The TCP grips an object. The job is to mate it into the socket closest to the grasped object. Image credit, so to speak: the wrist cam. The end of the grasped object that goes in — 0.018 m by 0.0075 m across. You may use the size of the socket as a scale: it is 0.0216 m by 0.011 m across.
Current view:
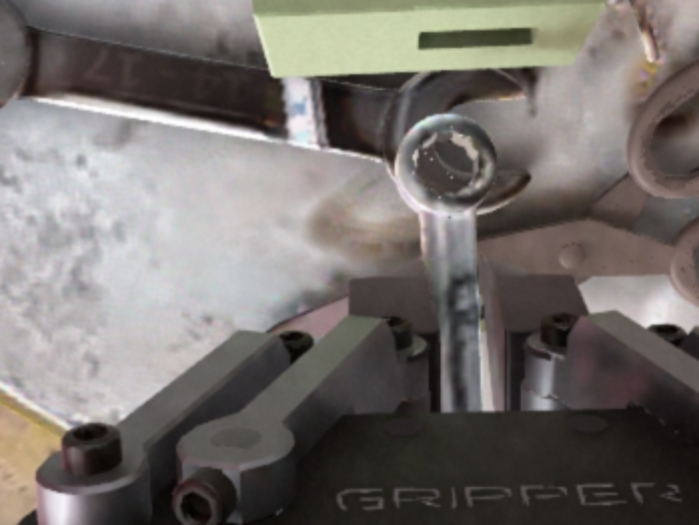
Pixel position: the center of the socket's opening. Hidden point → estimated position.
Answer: (477, 38)
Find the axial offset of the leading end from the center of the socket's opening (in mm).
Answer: 13.9 mm
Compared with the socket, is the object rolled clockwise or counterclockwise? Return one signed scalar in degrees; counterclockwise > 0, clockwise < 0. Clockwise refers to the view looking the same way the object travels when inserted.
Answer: -3
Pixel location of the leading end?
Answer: (443, 117)
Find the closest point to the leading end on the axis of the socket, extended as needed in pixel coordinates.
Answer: (482, 112)
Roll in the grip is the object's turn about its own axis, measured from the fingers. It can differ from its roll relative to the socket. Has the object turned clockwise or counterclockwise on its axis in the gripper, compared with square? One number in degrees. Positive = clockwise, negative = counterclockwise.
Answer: 3
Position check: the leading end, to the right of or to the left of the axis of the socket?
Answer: left
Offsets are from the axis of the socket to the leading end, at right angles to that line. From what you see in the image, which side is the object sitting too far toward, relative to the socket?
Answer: The left
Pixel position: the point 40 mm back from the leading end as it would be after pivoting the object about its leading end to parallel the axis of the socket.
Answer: (457, 342)
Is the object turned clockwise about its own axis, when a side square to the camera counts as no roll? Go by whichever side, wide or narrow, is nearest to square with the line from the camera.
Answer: yes
